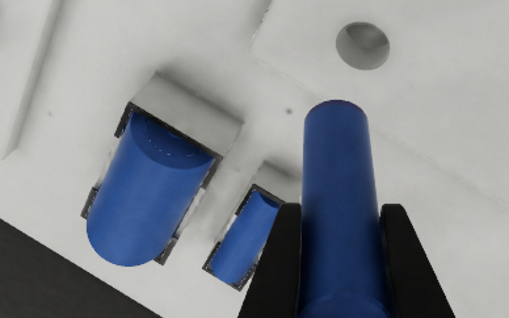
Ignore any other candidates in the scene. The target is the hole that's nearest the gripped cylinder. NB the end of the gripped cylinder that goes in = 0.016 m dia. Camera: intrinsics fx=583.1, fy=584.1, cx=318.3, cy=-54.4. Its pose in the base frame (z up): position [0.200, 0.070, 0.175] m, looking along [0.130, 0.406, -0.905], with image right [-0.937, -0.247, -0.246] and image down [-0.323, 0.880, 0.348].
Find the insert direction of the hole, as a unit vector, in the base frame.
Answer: [0.00, 0.00, -1.00]
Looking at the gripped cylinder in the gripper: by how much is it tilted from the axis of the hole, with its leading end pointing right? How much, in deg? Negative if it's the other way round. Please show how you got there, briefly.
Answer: Leading end at (336, 124)
30 mm back along its center line: (340, 225)
If it were straight, that would be at (303, 217)
The difference has a component of 38.1 px right
At about 5.03 px/mm, that's 38.1 / 5.03 = 7.6 mm
Its rear end leans asin(7.6 / 30) = 15° that way, so its leading end points left
=> -15
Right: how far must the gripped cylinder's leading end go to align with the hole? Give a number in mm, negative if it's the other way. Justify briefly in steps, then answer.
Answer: Leading end at (336, 124), hole at (362, 46)
Gap along the axis ≈ 38.2 mm
Pushed straight in, it lands at (363, 46)
Its miss has a component of 0.7 px right
Scale that way ≈ 3.28 px/mm
Offset = 0.7 / 3.28 = 0.2 mm
=> -0.2
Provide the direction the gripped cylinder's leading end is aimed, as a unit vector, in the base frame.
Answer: [0.25, 0.02, -0.97]
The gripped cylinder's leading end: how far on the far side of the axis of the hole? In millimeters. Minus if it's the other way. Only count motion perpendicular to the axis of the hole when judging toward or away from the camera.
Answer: -0.1
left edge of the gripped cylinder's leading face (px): (304, 117)
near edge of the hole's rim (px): (370, 23)
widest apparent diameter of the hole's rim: 55 px
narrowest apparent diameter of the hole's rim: 46 px
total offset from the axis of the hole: 0.2 mm
